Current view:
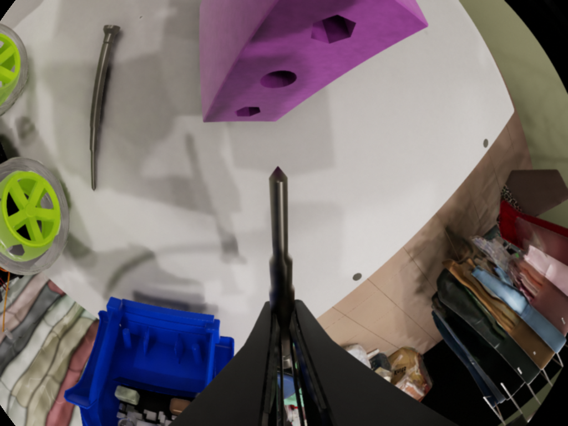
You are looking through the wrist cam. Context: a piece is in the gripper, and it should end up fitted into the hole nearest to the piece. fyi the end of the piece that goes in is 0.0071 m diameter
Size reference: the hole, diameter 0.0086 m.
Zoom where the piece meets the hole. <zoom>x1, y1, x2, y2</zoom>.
<zoom>120, 10, 420, 310</zoom>
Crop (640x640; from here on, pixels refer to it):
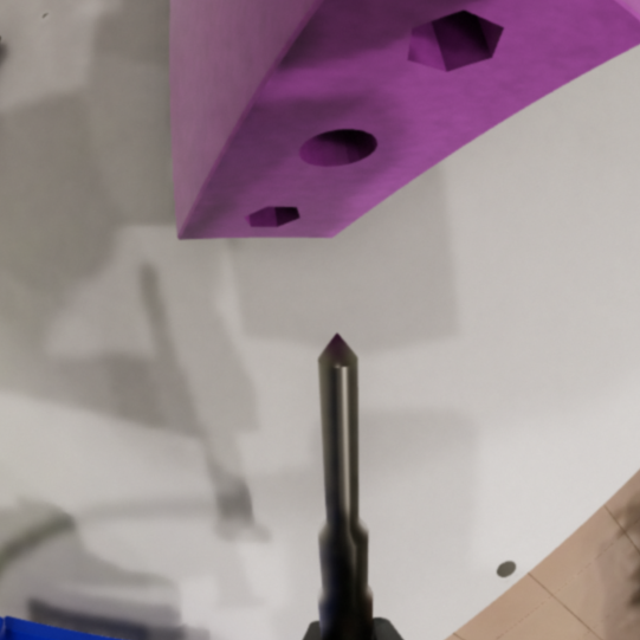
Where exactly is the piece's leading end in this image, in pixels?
(337, 332)
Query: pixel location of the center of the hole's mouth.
(338, 149)
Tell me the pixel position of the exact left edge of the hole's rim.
(298, 155)
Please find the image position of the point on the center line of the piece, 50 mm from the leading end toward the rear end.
(345, 617)
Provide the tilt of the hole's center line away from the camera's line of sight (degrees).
62°
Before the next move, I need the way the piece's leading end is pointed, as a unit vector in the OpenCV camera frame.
[-0.01, -0.84, -0.55]
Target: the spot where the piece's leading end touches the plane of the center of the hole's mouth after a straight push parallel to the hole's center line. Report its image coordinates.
(311, 165)
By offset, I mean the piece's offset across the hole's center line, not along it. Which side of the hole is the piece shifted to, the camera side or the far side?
The far side, 3 mm.
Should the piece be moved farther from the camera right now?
No
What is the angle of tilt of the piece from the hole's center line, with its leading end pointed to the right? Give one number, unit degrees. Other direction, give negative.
7
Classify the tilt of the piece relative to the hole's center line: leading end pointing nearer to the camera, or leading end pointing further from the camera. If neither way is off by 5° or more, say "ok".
Nearer
